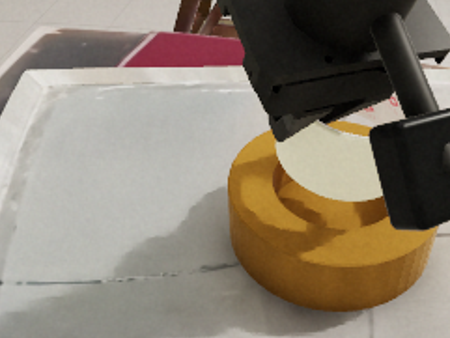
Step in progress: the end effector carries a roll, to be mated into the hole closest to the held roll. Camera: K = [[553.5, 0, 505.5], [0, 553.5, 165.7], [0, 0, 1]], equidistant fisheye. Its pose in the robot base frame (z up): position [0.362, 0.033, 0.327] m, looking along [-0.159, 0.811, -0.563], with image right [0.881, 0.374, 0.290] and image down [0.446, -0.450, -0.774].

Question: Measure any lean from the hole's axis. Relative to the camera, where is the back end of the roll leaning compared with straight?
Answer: Toward the camera
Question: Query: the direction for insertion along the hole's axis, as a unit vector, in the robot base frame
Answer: [0.00, 0.00, -1.00]
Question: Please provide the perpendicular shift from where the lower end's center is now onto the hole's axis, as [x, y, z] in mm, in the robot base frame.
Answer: [0.0, -0.1, 0.0]
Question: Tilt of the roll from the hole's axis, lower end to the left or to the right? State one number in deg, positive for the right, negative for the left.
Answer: -5
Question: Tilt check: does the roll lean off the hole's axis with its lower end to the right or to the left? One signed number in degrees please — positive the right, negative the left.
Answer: -5
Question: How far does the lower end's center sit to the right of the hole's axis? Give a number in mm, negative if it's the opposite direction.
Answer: 0.0
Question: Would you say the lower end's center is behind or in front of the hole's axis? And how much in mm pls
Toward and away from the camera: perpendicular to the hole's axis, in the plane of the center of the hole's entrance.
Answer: Behind, 0.1 mm
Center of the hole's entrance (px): (337, 181)
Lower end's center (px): (341, 150)
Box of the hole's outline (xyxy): [272, 142, 401, 229]
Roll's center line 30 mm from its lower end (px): (351, 114)
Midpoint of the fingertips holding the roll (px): (285, 130)
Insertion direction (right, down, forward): [-0.29, 0.77, 0.56]
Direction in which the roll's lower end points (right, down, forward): [-0.39, 0.69, 0.61]
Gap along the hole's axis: 26.2 mm
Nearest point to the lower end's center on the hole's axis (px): (341, 150)
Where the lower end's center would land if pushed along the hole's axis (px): (337, 181)
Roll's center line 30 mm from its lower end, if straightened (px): (347, 110)
